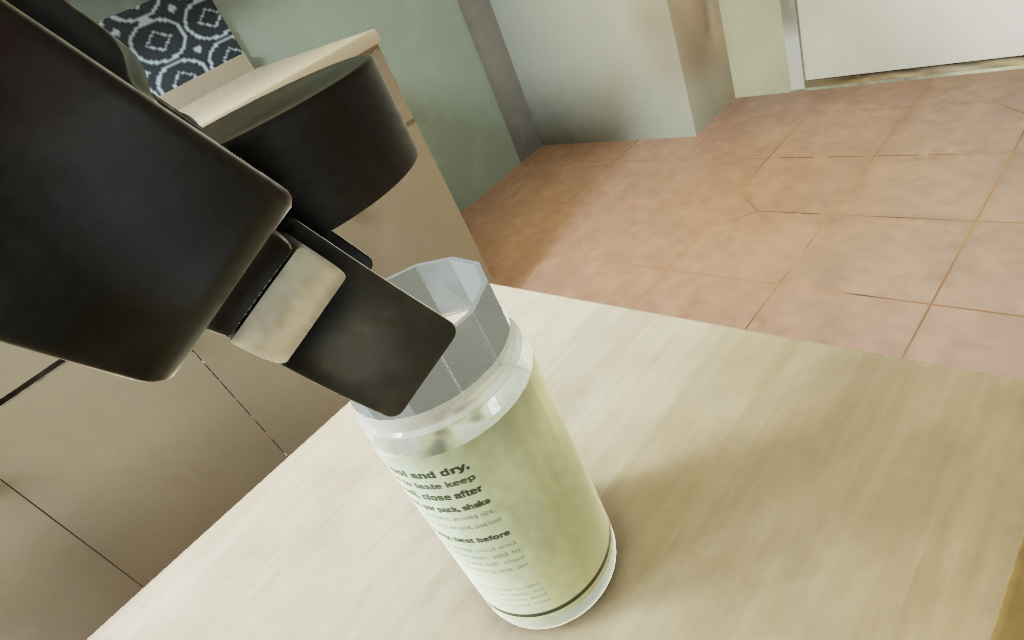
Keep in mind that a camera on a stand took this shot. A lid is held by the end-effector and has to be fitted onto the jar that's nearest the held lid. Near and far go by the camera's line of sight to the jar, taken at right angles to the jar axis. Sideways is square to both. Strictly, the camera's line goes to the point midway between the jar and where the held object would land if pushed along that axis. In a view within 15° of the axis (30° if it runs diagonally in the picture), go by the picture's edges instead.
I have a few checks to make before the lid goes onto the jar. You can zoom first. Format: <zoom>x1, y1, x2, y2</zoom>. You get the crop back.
<zoom>100, 0, 610, 510</zoom>
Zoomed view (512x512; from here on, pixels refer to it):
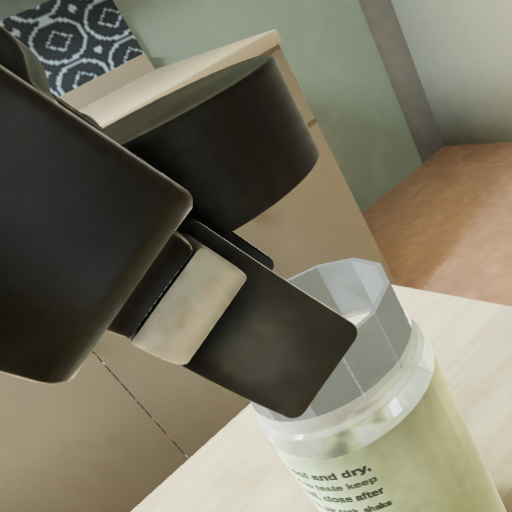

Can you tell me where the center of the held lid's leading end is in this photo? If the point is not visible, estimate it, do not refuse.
[211, 205]

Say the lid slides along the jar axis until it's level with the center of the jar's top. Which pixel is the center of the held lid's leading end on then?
[285, 324]

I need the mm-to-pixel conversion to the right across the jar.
4.3

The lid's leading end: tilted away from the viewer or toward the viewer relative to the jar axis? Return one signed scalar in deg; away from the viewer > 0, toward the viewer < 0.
0

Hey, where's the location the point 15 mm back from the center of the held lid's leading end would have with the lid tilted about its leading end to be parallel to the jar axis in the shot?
[169, 136]

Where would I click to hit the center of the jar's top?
[303, 311]

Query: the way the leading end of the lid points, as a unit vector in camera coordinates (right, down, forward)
[0.36, 0.77, 0.52]

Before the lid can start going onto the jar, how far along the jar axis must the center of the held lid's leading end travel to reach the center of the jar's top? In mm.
31.5 mm

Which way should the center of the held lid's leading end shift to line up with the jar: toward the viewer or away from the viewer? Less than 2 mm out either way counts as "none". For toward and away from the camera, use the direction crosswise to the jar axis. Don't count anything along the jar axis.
none

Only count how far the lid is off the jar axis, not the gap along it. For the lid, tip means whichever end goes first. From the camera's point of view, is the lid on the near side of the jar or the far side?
The near side.

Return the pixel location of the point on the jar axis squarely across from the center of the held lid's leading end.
[233, 192]
